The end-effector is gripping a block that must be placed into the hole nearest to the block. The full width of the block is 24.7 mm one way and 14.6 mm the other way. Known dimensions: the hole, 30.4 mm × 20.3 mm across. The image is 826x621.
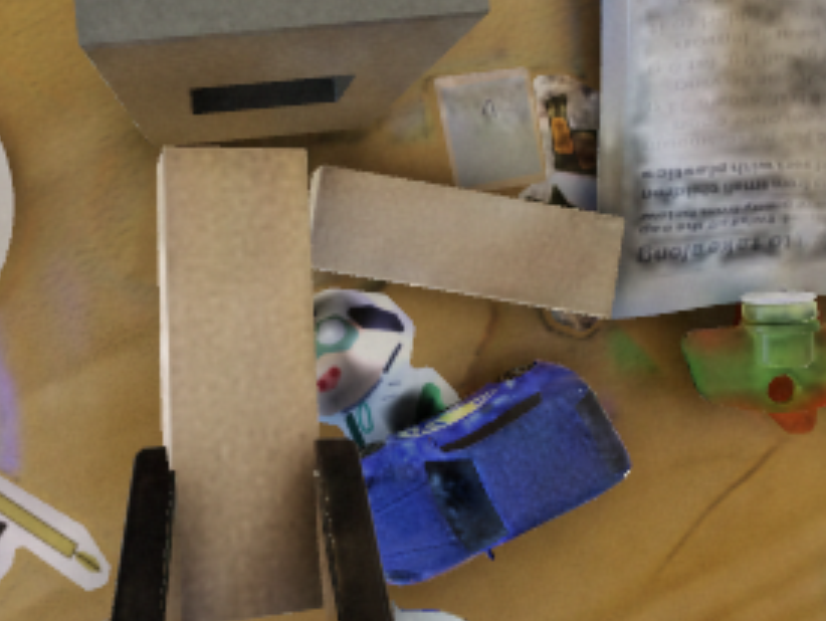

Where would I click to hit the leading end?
x=229, y=156
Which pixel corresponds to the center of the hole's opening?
x=268, y=96
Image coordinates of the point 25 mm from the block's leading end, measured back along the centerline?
x=233, y=297
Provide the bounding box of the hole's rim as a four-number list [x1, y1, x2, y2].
[185, 74, 357, 115]
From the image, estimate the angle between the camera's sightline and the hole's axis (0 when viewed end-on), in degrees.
76 degrees
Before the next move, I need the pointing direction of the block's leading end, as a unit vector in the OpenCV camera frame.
[-0.04, -1.00, 0.09]
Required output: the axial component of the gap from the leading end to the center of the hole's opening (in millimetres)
12 mm
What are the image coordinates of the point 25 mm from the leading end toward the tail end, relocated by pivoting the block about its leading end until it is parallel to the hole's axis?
x=243, y=296
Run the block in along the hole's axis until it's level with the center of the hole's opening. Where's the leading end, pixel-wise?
x=222, y=89
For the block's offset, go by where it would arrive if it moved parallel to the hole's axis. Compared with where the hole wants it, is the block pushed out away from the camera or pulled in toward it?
Pulled in
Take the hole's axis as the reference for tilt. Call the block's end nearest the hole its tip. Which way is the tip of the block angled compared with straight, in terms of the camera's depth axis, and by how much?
Away from the camera, 4°
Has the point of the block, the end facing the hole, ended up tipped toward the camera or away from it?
Away from it
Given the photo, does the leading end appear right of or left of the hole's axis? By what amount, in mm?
left, 8 mm
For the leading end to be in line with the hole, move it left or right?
right
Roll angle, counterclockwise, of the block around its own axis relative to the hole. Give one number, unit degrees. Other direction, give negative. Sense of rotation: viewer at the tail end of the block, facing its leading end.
-10
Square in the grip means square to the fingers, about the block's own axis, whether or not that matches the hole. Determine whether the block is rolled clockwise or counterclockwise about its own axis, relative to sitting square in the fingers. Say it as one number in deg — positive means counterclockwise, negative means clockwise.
-12
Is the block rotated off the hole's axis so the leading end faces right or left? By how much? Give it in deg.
right, 4 degrees
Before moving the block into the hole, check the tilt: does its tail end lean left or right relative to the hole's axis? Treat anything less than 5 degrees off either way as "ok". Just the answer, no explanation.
ok
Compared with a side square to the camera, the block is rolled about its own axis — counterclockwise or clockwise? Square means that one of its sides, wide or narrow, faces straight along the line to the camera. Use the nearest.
clockwise
